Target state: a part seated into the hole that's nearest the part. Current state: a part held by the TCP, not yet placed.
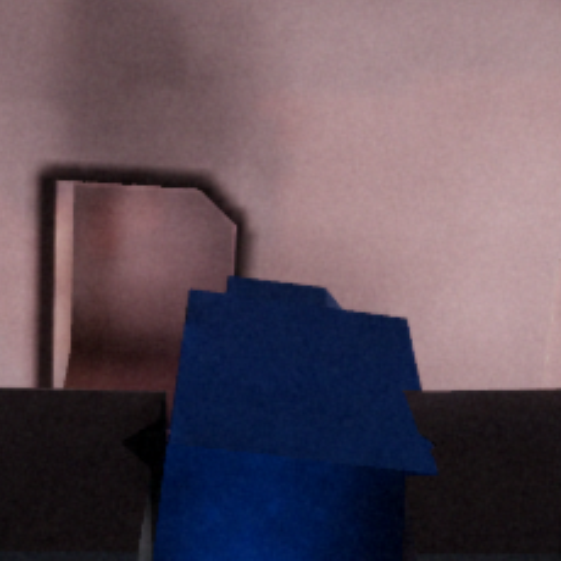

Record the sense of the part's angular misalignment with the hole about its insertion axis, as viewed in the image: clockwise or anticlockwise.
clockwise
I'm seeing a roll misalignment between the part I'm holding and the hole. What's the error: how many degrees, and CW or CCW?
4° CW
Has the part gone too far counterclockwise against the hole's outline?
No
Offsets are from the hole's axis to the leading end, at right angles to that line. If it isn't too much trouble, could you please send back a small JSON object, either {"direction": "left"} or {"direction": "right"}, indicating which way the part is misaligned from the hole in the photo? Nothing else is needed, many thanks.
{"direction": "right"}
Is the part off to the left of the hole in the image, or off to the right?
It's off to the right.
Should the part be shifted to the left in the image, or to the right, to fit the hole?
It should be shifted to the left.
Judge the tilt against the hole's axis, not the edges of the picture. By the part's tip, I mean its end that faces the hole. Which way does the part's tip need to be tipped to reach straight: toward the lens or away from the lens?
Toward the lens, by 10°.
